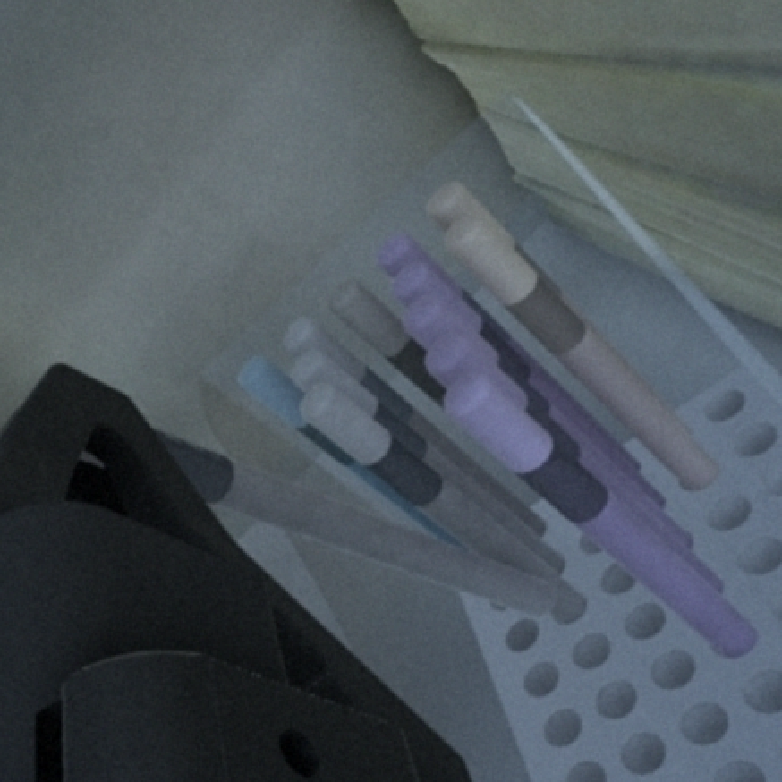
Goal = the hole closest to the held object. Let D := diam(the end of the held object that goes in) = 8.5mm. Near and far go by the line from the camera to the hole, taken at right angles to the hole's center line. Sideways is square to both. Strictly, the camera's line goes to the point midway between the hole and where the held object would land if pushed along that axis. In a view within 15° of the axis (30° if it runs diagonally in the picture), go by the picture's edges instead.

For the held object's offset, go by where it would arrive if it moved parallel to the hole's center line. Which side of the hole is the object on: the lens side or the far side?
the far side

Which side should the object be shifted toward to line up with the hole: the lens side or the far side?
the lens side

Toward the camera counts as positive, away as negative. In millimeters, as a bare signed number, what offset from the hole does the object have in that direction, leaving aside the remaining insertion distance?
-4

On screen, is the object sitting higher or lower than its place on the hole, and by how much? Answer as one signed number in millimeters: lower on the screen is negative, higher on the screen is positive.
+2 mm

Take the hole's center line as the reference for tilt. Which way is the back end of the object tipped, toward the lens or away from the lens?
Toward the lens

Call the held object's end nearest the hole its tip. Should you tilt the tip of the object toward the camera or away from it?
toward

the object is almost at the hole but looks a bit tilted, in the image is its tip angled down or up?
its tip is angled up.
